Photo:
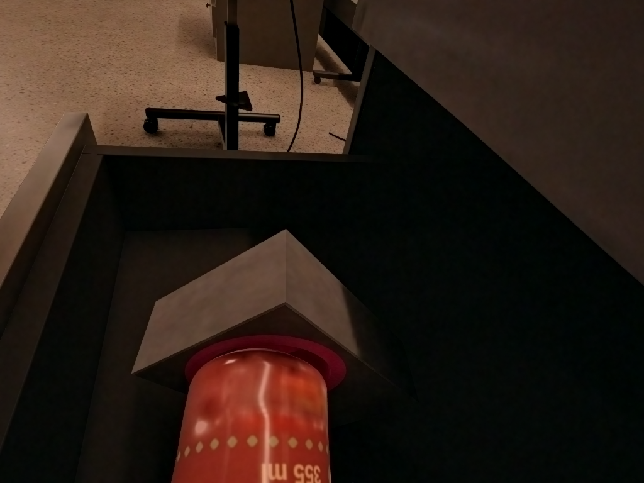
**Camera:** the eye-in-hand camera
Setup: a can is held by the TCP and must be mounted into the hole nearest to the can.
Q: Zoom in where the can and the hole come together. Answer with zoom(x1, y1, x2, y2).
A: zoom(130, 183, 430, 483)
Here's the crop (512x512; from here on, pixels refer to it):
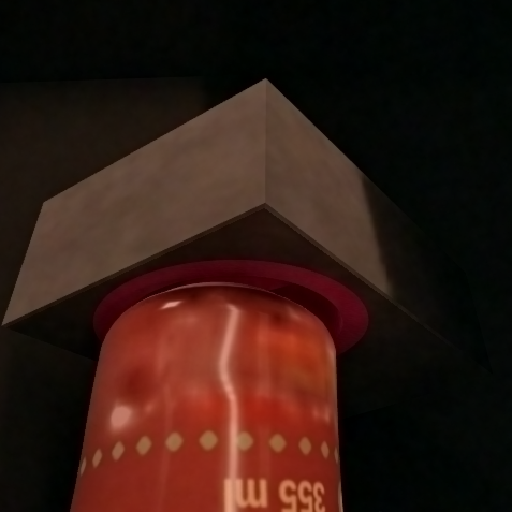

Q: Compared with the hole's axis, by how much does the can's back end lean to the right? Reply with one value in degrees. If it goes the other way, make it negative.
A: -0.4

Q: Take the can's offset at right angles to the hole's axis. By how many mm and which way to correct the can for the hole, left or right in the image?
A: 3.5 mm right

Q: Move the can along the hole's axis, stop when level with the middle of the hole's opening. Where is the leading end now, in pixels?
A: [224, 320]

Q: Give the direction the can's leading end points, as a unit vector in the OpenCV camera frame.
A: [-0.07, -0.70, 0.71]

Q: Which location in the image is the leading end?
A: [224, 321]

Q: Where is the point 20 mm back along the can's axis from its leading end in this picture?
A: [220, 391]

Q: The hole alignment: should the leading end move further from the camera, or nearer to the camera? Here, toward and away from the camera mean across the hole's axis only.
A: Further

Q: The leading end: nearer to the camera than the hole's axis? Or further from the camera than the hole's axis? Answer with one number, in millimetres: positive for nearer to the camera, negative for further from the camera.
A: 5.8

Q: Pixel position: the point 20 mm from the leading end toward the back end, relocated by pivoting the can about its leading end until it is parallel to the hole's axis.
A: [220, 391]

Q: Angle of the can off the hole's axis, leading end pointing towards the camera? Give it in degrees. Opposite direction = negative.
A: 0.1

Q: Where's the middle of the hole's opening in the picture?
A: [235, 329]

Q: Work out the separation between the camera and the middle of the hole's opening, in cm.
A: 19.3 cm

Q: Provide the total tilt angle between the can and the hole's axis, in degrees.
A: 0.4 degrees
